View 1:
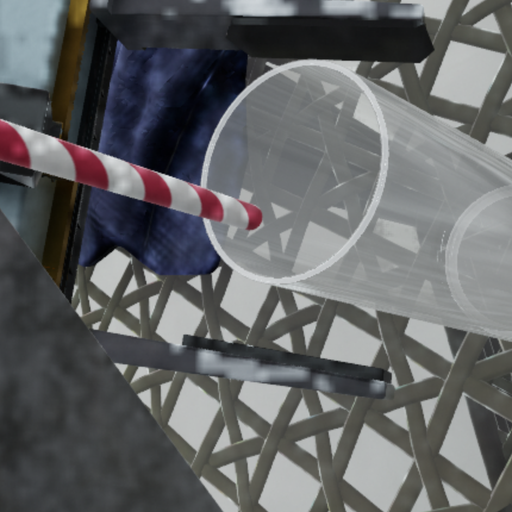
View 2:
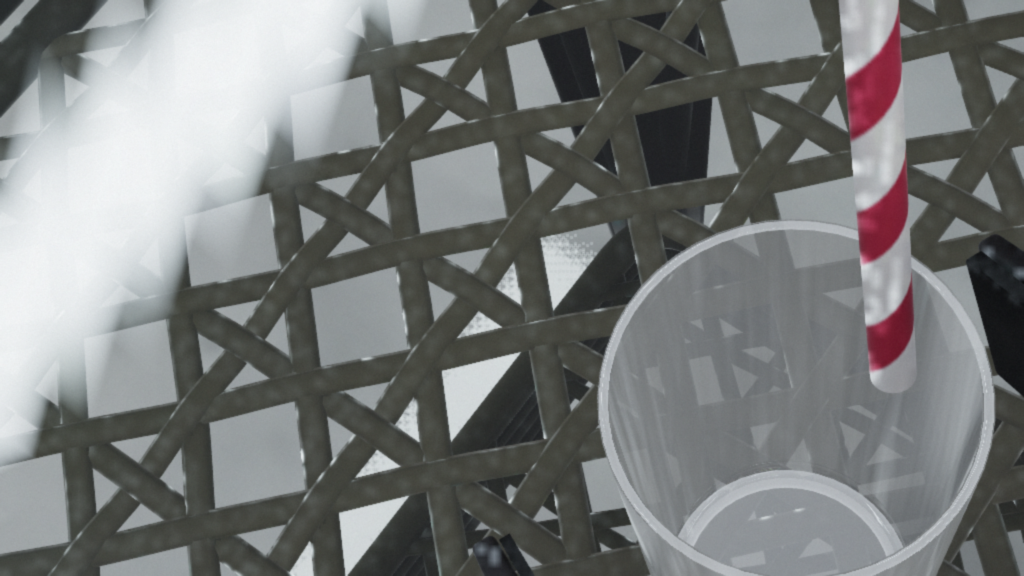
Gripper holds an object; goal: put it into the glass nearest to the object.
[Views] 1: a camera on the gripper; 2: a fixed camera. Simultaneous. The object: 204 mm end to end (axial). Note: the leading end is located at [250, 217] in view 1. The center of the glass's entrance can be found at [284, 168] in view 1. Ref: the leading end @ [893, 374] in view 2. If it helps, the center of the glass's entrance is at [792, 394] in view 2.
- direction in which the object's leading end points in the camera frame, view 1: [0.60, 0.21, 0.77]
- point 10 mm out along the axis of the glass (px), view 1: [257, 158]
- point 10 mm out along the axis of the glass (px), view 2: [793, 370]
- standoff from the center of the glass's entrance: 3 mm
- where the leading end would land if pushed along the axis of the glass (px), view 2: [891, 382]
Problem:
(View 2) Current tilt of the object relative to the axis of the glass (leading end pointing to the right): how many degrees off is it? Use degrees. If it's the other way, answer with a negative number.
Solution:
7
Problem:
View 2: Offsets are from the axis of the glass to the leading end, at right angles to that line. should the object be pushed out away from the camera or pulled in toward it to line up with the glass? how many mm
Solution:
pulled in toward the camera, 4 mm
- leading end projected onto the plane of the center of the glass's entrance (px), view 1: [258, 220]
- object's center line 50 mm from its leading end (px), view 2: [877, 131]
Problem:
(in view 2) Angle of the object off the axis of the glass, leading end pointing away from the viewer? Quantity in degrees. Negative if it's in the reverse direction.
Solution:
-15
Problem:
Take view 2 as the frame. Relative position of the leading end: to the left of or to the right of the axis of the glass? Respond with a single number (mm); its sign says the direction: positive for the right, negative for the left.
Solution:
14
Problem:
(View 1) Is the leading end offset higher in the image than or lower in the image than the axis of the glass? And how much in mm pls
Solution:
lower, 14 mm
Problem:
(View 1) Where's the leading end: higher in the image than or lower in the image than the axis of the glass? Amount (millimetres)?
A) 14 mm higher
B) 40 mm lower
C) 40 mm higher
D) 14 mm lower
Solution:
D
